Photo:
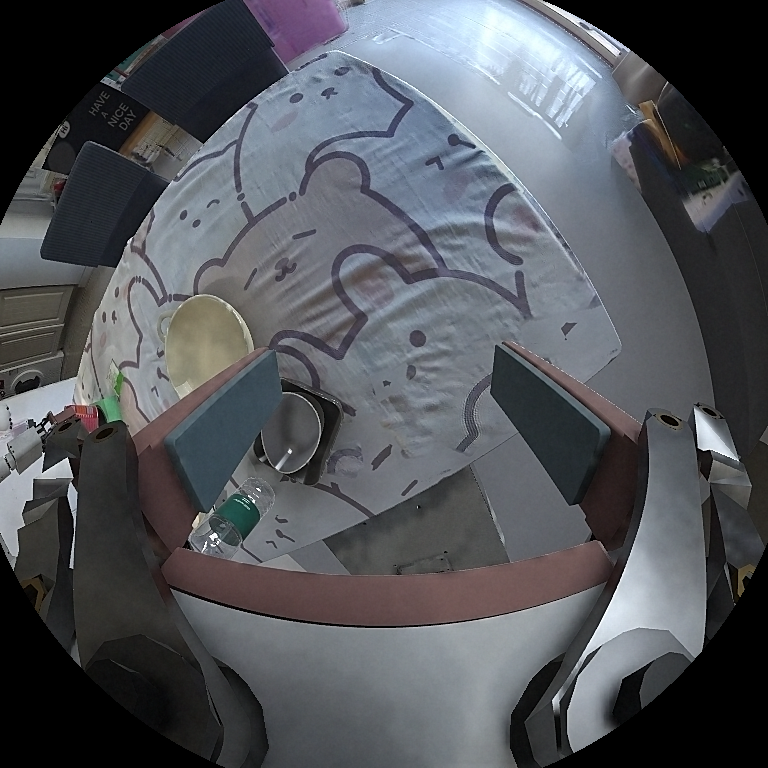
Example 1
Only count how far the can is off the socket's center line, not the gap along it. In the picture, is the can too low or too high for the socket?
It's too high in the picture.

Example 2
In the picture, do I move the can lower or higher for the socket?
Move it lower in the picture.

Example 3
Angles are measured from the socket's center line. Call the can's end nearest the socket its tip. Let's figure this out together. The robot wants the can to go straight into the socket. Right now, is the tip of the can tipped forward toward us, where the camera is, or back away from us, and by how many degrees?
Forward toward us, 9 degrees.

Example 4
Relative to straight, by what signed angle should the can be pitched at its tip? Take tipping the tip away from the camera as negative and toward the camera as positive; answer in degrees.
-9°

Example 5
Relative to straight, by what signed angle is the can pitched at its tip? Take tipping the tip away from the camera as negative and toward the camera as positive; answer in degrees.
+9°

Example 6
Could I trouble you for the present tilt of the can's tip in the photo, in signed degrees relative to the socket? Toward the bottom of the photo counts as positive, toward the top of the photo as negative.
+19°

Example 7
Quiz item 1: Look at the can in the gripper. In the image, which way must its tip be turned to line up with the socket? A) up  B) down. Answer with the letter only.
A
